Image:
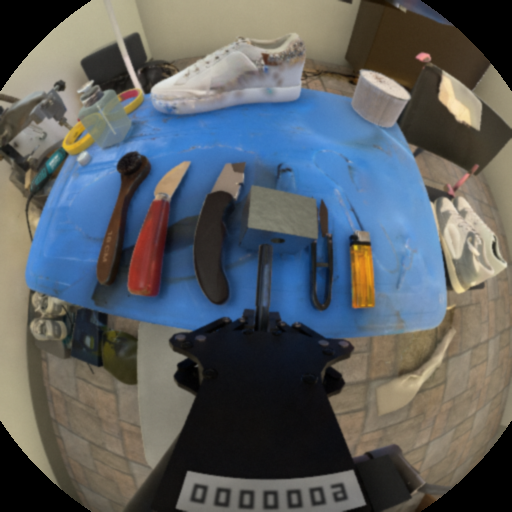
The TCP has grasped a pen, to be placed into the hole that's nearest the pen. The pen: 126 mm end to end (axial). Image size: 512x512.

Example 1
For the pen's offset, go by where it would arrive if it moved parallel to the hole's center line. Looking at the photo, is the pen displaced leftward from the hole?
Yes
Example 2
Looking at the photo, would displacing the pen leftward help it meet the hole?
No
